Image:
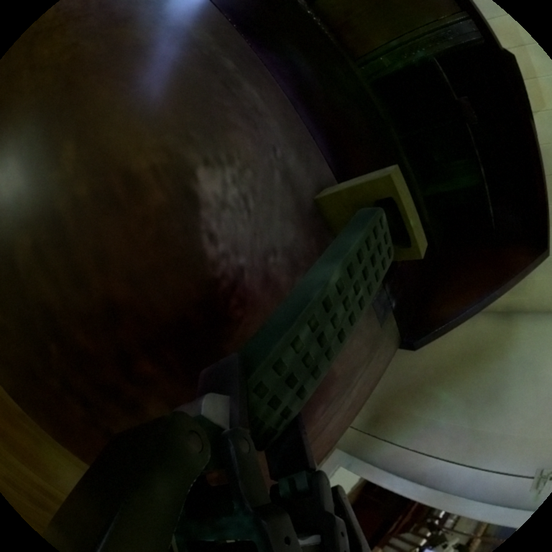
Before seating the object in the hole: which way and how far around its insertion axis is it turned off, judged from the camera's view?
clockwise 9°
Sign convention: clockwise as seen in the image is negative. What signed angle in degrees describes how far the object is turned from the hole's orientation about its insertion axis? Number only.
-9
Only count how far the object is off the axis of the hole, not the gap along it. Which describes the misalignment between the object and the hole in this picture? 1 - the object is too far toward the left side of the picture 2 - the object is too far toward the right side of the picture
1
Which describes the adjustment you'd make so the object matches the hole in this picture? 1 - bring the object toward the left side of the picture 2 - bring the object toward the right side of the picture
2
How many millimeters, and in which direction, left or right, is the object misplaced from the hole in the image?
6.8 mm, left
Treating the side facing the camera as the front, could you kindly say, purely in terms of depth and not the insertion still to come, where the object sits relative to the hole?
Behind it
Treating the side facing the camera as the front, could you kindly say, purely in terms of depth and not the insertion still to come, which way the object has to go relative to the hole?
Toward the front
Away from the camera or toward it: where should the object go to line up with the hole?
Toward it
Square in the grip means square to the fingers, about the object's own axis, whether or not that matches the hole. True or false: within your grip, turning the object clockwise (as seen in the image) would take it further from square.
True
